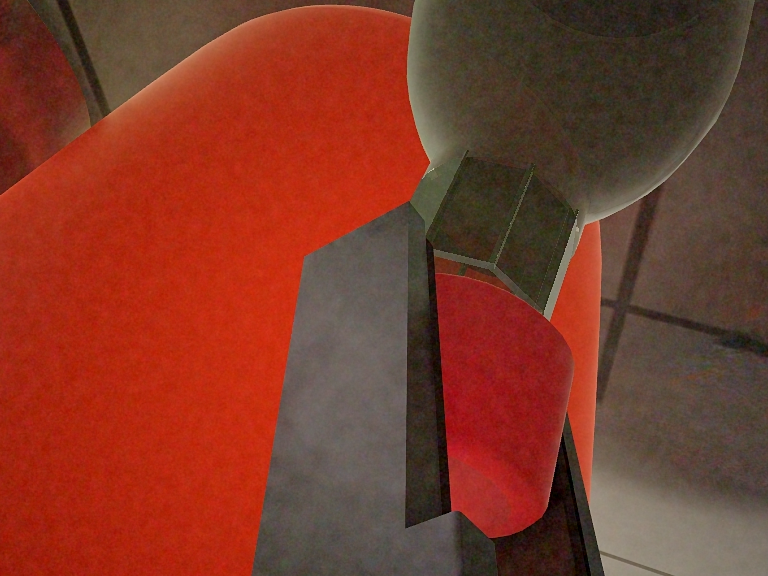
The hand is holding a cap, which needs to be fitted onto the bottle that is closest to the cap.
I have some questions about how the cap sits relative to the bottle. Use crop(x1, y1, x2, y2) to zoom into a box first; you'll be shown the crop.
crop(320, 150, 640, 470)
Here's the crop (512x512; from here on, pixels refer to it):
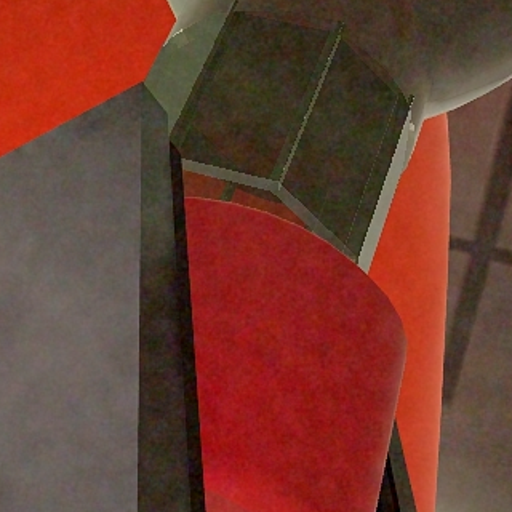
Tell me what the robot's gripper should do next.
Tilt the cap's tail end 5 degrees left, pivoting on its leading end. Shift the cap 2.0 mm left. Then guide it straight on.
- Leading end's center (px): [226, 300]
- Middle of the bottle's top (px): [219, 258]
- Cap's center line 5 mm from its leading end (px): [212, 348]
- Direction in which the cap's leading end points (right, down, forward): [0.29, -0.77, 0.57]
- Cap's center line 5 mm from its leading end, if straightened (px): [207, 346]
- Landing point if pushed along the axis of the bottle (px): [241, 264]
